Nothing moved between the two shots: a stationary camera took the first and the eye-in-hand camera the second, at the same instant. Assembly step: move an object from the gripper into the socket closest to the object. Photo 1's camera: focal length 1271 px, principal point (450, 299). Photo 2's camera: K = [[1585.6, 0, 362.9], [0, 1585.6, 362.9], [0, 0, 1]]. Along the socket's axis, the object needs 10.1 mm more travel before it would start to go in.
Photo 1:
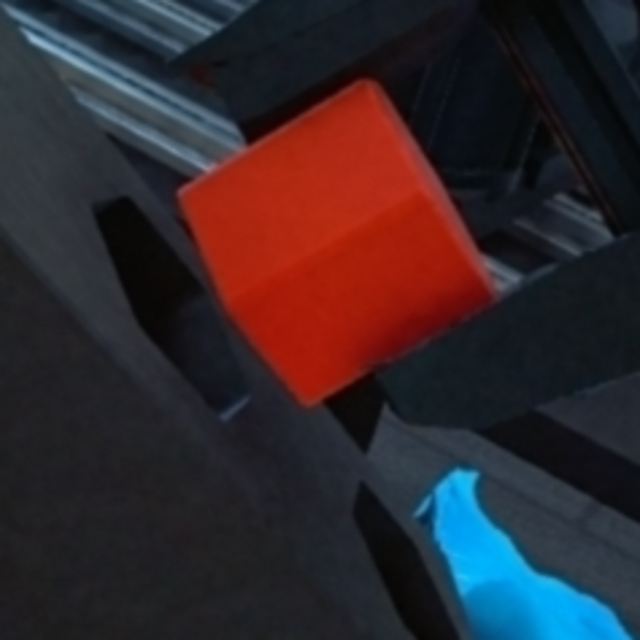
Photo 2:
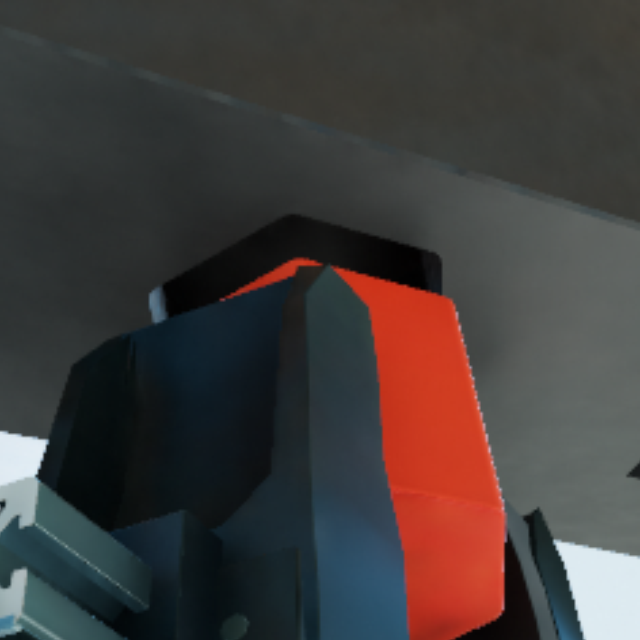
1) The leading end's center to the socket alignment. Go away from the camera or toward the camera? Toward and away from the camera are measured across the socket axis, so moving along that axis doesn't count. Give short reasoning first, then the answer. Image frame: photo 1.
Photo 1: leading end at (253, 291), socket at (174, 303)
Photo 2: leading end at (310, 376), socket at (303, 331)
Let g be the gap along the axis, d the offset away from photo 1's camera, and s the offset downward in photo 1
s ≈ 3.8 mm
In photo 1 it looks 9.1 mm out along the axis: 0.96 g + 0.27 d = 9.1
In photo 2 it looks 0.1 mm across the axis (right is positive): -0.87 d - 0.5 s = 0.1
Solving: g = 10.1 mm, d = -2.3 mm
Answer: away
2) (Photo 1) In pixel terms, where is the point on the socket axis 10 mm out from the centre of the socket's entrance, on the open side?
(240, 263)
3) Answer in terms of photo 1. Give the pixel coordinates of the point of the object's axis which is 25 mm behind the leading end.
(423, 190)
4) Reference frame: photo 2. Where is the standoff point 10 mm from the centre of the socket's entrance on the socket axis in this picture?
(313, 402)
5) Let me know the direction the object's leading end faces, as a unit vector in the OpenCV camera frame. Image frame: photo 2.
[-0.14, -0.75, 0.65]
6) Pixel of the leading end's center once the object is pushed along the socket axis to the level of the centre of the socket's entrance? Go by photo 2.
(300, 304)
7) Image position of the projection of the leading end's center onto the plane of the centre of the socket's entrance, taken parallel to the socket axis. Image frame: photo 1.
(186, 331)
